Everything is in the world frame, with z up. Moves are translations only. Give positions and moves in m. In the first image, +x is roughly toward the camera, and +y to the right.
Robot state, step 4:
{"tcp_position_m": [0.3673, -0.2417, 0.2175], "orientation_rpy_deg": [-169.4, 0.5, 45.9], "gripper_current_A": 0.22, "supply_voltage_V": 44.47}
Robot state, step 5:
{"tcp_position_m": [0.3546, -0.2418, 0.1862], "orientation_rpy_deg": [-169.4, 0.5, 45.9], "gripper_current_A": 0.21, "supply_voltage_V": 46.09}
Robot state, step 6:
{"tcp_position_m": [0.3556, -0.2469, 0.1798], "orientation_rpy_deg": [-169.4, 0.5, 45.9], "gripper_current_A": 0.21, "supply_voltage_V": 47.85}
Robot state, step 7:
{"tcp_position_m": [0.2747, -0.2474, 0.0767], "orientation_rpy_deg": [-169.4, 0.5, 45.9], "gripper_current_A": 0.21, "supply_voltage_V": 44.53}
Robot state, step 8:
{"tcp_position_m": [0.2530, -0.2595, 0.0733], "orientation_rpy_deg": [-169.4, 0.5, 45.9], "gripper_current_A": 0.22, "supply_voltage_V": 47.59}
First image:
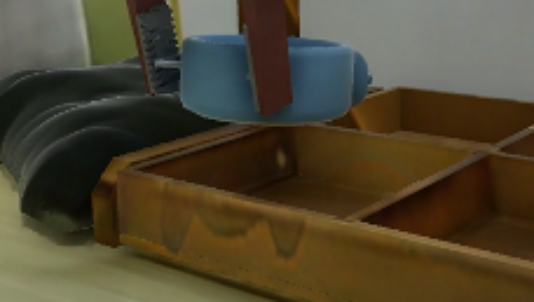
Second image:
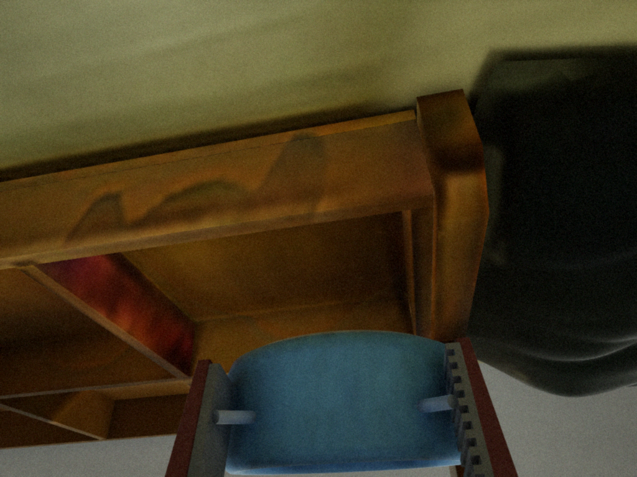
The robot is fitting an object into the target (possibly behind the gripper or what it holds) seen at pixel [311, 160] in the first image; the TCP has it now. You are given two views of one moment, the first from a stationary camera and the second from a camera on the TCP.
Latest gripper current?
0.22 A
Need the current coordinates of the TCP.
[0.2530, -0.2595, 0.0733]
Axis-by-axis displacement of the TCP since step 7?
[-0.0217, -0.0121, -0.0034]
